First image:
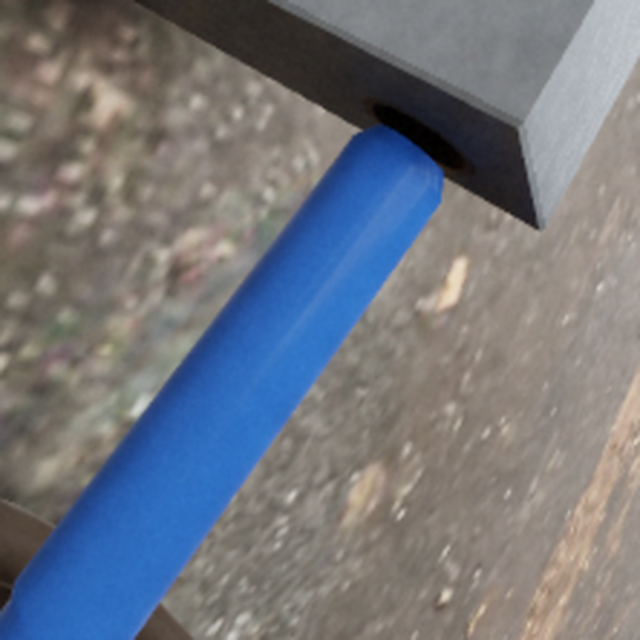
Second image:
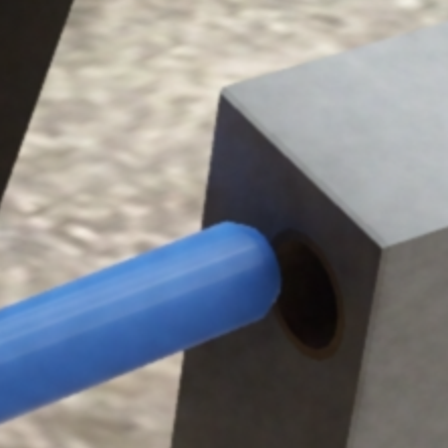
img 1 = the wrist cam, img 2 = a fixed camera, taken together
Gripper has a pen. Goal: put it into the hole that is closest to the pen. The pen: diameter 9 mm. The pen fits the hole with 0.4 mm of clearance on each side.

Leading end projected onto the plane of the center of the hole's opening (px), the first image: (424, 127)
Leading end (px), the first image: (409, 150)
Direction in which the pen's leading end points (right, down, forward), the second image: [0.82, -0.36, 0.45]

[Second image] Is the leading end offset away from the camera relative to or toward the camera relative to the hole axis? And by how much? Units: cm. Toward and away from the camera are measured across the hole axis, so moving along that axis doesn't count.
Away, 0.19 cm

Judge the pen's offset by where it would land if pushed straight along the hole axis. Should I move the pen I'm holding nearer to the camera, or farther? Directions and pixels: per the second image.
I should move it nearer.
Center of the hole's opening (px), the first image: (418, 137)
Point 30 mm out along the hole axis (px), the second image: (12, 391)

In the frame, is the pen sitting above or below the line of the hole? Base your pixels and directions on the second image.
Above

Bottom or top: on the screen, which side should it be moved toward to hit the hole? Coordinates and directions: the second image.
bottom
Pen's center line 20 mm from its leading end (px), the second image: (65, 340)
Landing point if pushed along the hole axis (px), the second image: (280, 256)
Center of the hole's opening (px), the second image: (304, 295)
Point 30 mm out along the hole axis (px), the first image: (220, 452)
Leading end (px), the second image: (258, 264)

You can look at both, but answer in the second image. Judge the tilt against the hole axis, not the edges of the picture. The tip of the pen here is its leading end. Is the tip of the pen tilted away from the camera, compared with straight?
No

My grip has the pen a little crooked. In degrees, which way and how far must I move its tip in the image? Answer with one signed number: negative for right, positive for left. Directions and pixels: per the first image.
4°

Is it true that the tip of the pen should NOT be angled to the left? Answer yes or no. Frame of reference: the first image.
no
